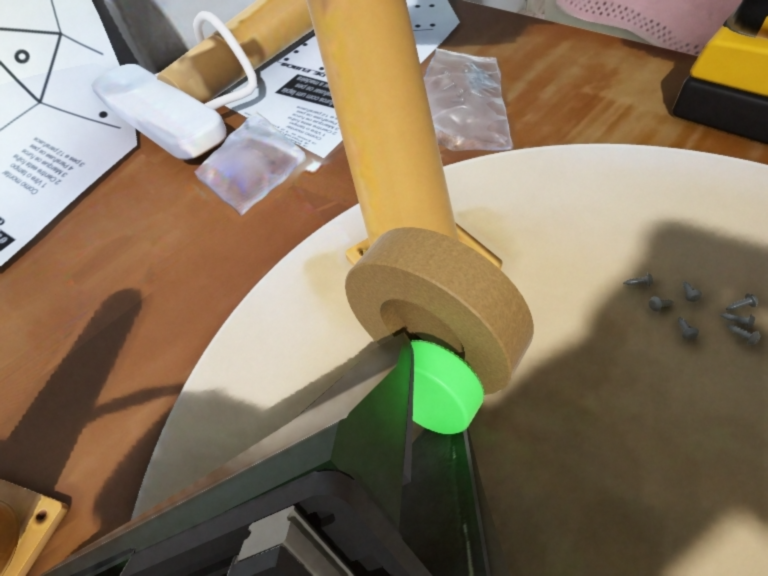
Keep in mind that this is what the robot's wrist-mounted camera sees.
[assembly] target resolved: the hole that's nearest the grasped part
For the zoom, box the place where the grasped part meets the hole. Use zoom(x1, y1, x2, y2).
zoom(370, 260, 590, 480)
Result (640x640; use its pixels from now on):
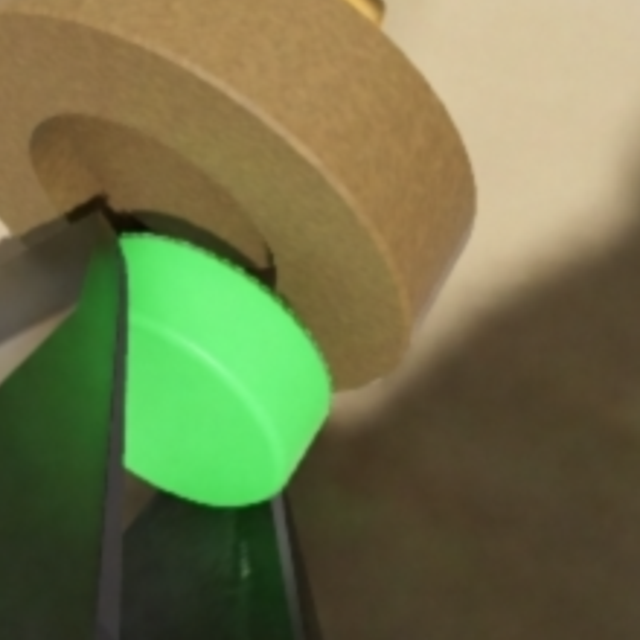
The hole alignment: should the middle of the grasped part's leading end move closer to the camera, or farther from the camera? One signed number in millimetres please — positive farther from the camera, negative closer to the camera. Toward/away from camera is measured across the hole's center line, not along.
-2.2
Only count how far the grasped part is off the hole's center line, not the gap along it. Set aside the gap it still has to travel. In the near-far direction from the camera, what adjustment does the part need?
Move it nearer the camera.
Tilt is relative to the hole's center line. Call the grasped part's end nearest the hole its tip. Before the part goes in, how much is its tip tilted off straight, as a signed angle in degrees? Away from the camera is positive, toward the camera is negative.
+8°
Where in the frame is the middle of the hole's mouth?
[148, 216]
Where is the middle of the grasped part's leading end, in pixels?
[202, 338]
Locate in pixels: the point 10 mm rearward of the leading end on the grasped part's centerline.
[159, 401]
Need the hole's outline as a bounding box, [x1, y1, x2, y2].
[30, 113, 276, 311]
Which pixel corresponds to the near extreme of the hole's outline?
[182, 155]
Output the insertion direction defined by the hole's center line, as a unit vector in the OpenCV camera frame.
[0.56, -0.69, 0.47]
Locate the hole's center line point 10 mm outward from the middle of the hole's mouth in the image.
[104, 278]
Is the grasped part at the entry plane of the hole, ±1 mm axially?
no
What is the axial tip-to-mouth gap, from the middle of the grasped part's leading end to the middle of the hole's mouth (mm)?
8.2 mm
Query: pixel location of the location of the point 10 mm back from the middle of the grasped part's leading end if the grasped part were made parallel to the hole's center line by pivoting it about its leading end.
[158, 406]
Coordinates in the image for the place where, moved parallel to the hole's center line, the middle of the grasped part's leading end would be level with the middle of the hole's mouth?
[235, 286]
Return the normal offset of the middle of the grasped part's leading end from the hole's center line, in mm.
13.5 mm
